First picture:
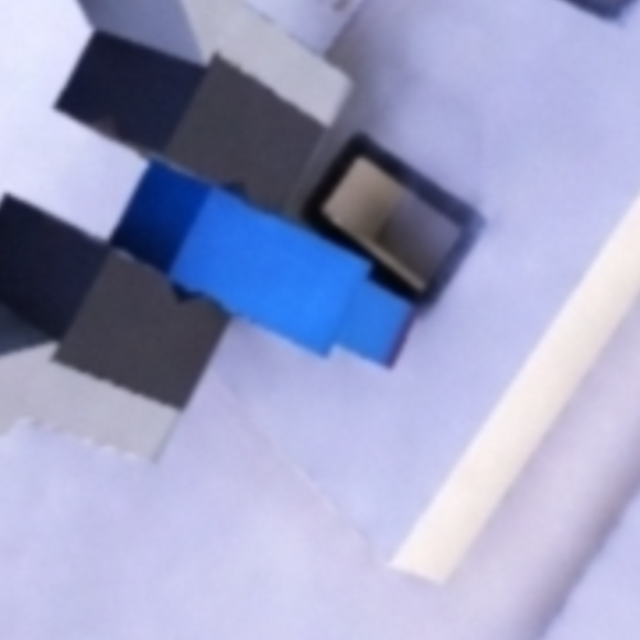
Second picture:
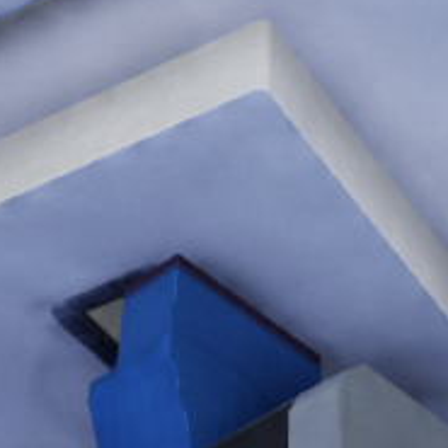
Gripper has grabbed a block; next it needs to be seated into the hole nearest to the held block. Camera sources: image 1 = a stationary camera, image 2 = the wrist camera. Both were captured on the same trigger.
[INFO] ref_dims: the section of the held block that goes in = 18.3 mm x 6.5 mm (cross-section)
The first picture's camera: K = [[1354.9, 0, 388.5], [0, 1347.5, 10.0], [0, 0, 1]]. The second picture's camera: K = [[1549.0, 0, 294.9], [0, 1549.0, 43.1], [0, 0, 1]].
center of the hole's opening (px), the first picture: (386, 218)
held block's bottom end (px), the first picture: (343, 309)
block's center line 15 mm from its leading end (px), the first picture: (244, 259)
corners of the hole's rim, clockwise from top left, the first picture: (356, 151), (464, 229), (420, 293), (316, 208)
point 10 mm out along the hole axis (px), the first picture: (329, 182)
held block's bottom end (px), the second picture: (224, 323)
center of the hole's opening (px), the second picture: (174, 359)
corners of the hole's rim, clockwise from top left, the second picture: (80, 314), (150, 285), (263, 402), (196, 426)
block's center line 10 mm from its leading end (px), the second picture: (221, 415)
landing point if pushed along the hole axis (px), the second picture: (226, 288)
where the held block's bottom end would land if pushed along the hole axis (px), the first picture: (367, 321)
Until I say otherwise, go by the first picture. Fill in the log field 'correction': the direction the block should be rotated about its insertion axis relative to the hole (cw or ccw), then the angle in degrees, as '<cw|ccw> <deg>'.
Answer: cw 11.5
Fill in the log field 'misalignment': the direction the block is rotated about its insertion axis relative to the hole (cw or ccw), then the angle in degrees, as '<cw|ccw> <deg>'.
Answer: ccw 11.5
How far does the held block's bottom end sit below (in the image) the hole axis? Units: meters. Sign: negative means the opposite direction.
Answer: +0.0102
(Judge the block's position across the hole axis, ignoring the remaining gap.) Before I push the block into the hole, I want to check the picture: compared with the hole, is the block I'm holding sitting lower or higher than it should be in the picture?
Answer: lower
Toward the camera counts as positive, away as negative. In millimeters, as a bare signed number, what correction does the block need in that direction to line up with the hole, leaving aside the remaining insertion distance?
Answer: -4.8
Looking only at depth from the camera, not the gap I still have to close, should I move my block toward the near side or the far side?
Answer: Toward the far side.
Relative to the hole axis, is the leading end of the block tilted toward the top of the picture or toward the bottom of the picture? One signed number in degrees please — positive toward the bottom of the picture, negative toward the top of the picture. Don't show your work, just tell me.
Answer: -1.0
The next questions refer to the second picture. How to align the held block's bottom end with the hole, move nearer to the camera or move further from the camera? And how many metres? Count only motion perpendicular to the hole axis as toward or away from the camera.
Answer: further, 0.0104 m
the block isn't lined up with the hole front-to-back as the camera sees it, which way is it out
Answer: forward, toward the camera
